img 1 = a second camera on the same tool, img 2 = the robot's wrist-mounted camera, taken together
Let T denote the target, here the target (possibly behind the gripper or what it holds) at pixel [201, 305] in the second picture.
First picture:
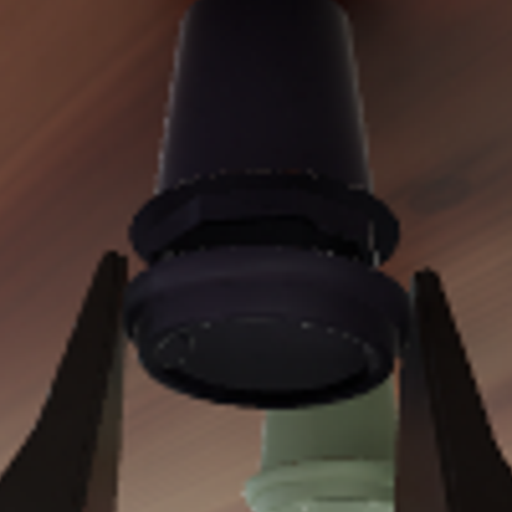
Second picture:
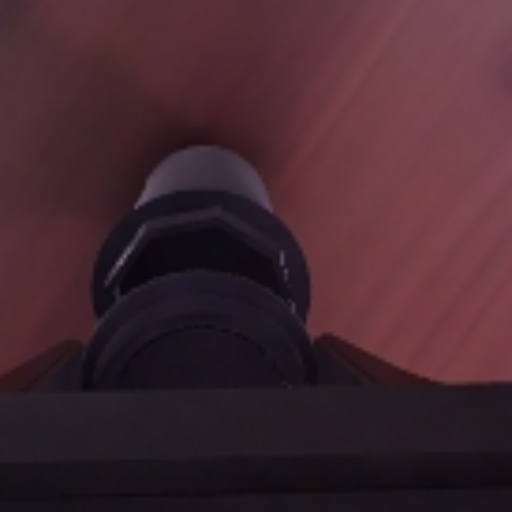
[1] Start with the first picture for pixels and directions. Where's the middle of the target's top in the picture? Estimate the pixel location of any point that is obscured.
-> [263, 268]

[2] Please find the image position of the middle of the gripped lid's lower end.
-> [267, 311]

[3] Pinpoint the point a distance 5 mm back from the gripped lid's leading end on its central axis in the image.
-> [266, 349]

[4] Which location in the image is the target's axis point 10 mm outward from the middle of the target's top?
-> [263, 339]

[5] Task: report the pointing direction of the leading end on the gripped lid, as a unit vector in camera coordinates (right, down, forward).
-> [0.01, -0.86, 0.52]

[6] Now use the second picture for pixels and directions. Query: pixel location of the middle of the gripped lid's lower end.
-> [199, 380]

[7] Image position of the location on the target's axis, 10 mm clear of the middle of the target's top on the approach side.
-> [200, 340]

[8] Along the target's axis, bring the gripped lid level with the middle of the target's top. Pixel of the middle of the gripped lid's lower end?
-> [201, 346]

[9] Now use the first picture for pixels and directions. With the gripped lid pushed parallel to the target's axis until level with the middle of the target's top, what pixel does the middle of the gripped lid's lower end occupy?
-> [267, 243]

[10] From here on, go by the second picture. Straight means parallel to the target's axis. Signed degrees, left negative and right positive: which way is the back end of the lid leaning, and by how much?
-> +2.0°

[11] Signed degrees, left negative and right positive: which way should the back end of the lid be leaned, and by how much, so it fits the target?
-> -2.0°

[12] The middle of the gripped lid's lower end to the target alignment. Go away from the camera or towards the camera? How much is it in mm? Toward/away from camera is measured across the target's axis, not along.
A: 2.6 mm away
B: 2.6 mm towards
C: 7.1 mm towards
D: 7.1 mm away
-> C
